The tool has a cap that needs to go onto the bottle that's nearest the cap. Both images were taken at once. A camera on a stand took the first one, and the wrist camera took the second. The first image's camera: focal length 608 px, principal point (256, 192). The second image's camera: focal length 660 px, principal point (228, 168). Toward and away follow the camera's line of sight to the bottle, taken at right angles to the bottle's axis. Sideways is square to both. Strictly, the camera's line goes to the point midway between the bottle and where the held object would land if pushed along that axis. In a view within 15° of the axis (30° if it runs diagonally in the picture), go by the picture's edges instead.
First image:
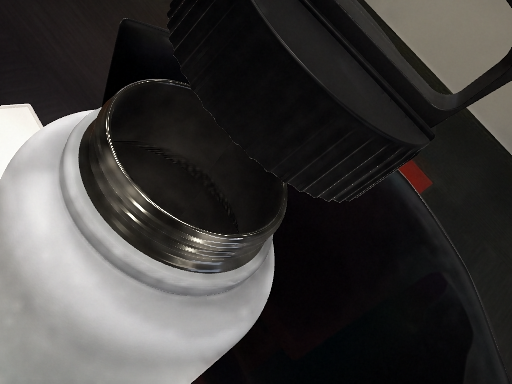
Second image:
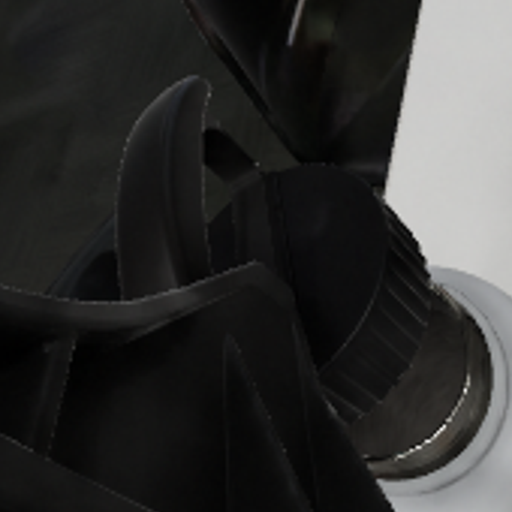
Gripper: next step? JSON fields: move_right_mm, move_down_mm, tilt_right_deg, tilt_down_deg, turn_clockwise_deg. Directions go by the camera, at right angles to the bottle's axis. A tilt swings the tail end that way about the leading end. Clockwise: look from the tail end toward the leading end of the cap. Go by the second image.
{"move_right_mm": 4.6, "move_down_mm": 4.8, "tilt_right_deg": 7, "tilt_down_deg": 6, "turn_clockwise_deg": 0}
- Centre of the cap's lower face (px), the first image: (275, 92)
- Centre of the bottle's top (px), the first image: (203, 152)
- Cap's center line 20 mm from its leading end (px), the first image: (330, 39)
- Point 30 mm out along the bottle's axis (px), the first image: (260, 76)
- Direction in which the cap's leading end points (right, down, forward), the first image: [-0.65, 0.56, 0.52]
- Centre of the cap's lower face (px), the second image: (315, 313)
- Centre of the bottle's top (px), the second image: (371, 358)
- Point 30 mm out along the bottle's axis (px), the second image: (327, 321)
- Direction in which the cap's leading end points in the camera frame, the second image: [0.62, 0.56, 0.54]
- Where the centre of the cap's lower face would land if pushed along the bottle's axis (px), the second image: (355, 346)
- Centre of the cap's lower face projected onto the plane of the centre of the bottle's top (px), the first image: (223, 158)
